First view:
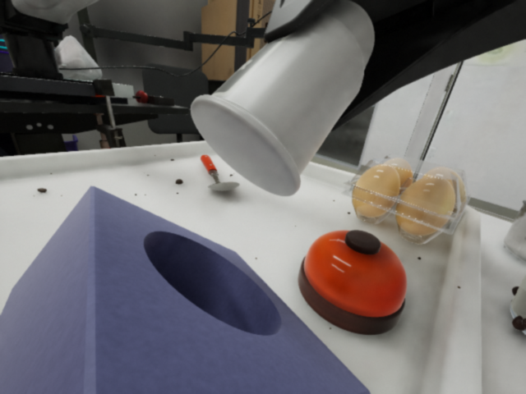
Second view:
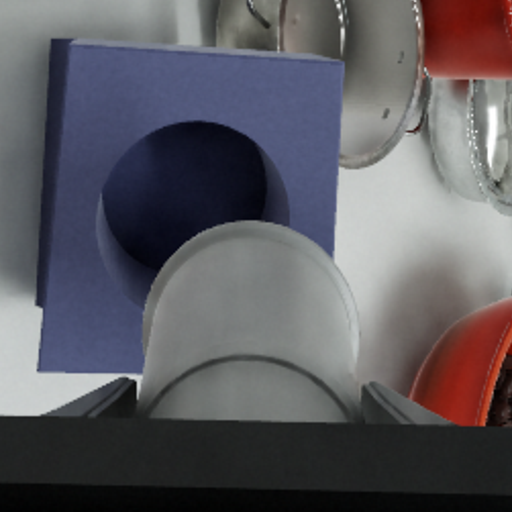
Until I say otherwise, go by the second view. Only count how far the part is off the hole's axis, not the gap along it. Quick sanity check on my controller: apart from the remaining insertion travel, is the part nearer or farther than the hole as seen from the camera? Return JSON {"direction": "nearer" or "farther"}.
{"direction": "farther"}

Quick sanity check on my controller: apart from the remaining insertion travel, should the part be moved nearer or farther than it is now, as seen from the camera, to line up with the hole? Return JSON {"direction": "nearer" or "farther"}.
{"direction": "nearer"}

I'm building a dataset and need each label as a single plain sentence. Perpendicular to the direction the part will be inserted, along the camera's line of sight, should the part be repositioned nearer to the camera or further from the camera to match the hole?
It should be repositioned nearer to the camera.

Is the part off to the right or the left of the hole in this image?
The right

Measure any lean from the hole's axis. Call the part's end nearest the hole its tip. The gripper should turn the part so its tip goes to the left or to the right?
So the tip goes to the left.
